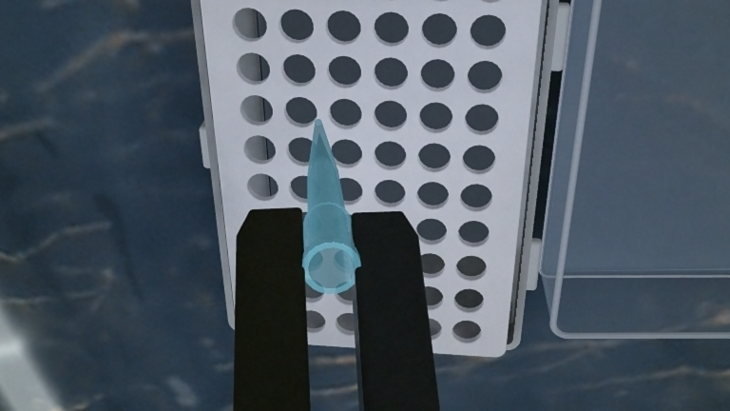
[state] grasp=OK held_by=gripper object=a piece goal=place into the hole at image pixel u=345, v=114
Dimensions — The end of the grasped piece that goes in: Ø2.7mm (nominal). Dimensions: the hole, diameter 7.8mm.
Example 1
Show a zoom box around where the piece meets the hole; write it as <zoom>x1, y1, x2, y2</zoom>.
<zoom>260, 90, 380, 210</zoom>
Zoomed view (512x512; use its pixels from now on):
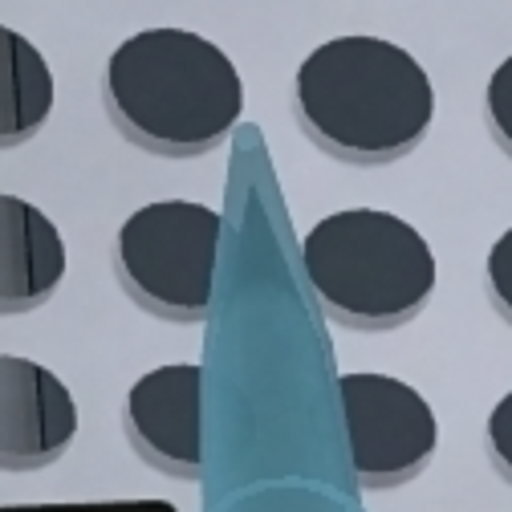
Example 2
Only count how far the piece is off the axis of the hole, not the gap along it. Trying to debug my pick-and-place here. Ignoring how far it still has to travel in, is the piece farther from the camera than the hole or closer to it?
Farther
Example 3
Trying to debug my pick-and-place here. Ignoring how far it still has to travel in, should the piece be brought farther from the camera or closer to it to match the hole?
Closer
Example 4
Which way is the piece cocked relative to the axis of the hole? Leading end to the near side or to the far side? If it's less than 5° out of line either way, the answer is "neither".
far side
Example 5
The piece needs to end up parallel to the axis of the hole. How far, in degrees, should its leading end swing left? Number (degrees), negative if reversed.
-8
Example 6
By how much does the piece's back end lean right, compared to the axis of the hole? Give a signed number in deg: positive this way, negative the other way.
8
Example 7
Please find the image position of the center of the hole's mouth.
x=362, y=102
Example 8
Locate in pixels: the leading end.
x=247, y=135
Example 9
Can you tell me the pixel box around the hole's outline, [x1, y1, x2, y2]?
[292, 37, 432, 165]
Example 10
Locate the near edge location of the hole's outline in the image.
x=383, y=41
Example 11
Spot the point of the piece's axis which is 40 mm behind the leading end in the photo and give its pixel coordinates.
x=274, y=434
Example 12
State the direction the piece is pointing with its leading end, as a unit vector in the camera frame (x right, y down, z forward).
[-0.08, -0.42, 0.90]
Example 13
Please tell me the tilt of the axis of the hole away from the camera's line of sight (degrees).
27°
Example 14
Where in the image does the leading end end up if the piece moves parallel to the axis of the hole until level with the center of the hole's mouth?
x=258, y=105
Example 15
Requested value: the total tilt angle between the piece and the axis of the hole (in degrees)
13°
